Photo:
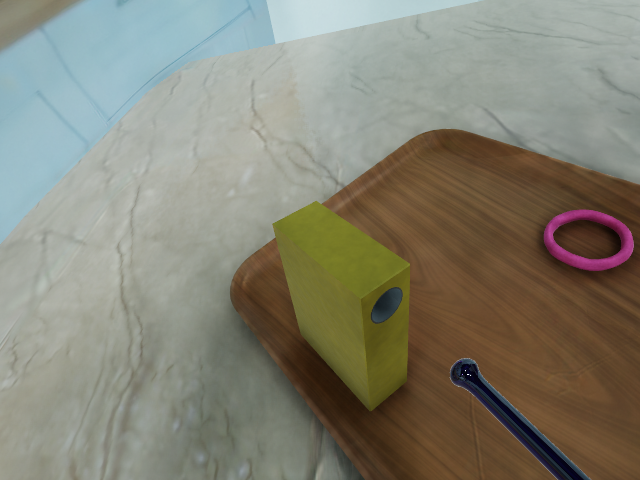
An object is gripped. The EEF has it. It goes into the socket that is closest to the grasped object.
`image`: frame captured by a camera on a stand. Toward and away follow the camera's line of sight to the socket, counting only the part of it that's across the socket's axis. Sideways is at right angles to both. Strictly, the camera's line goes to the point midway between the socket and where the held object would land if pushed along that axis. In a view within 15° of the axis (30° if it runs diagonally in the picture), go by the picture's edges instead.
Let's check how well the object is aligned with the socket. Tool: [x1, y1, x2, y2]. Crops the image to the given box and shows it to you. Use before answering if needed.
[350, 210, 620, 480]
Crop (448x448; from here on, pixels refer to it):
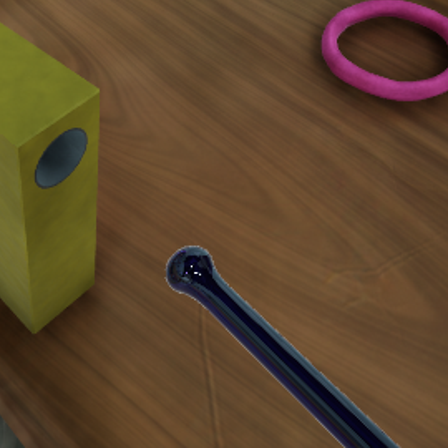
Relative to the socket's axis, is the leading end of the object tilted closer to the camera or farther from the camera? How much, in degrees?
1° farther
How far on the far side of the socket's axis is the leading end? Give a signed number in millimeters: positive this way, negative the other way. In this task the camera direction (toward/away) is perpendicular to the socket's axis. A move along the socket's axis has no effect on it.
8.5
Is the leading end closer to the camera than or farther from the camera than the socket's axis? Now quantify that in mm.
8.5 mm farther
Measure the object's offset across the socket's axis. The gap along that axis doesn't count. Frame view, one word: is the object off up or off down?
down
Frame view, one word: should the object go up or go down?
up
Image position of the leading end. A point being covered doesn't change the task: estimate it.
[174, 255]
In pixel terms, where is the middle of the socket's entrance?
[61, 158]
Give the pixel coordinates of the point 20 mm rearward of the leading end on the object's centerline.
[258, 337]
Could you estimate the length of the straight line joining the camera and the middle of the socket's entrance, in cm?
14.6 cm
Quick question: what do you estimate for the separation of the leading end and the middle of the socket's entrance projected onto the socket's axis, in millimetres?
28.3
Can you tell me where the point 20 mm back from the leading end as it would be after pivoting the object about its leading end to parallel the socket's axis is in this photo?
[265, 329]
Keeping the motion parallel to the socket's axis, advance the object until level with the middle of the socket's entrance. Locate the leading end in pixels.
[73, 172]
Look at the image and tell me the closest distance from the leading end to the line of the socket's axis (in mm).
8.5
